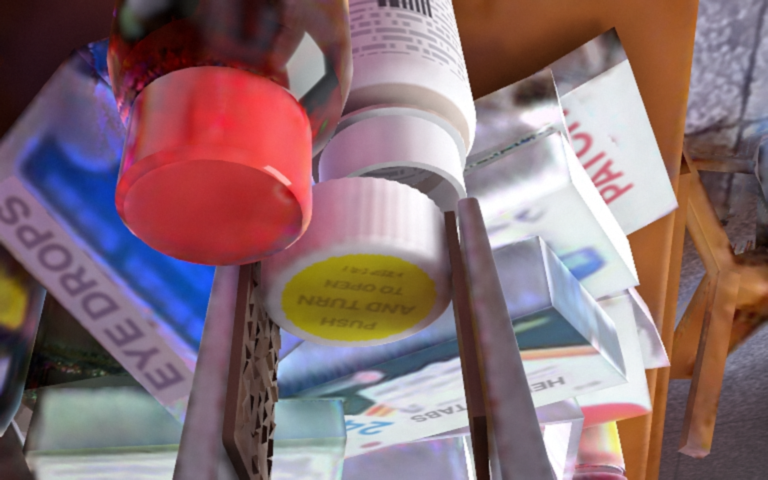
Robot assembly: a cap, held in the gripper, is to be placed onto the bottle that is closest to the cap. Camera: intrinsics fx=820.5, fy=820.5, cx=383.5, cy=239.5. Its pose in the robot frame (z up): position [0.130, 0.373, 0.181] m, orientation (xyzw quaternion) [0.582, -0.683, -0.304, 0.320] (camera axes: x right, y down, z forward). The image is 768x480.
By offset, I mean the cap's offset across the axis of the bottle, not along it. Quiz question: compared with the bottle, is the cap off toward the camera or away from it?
Toward it
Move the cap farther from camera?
Yes
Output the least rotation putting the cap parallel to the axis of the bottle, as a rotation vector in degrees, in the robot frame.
[1, 0, 0]
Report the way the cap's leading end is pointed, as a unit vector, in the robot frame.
[-0.01, -0.01, -1.00]
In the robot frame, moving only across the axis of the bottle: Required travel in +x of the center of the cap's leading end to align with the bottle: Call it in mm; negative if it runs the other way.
-3
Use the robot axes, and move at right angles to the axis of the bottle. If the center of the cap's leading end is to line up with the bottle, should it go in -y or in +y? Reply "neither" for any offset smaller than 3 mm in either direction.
-y
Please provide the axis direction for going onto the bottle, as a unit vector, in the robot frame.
[0.00, 0.00, -1.00]
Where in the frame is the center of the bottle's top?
(394, 211)
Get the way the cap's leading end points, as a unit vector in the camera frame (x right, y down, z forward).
[-0.07, -0.79, 0.62]
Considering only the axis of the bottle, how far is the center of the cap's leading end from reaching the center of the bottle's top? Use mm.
8 mm
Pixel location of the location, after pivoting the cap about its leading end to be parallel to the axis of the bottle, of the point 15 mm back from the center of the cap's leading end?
(360, 300)
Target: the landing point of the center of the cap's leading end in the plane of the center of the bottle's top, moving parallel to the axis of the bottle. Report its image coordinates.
(352, 209)
